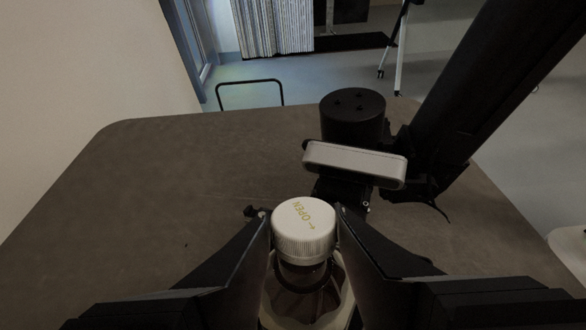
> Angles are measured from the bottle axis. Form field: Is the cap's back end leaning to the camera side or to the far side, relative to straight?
The back end leans 14° to the far side.
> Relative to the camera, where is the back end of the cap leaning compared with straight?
Away from the camera
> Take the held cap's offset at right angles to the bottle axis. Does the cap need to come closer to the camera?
Yes.
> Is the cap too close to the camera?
No.
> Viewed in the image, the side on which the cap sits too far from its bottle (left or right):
Right
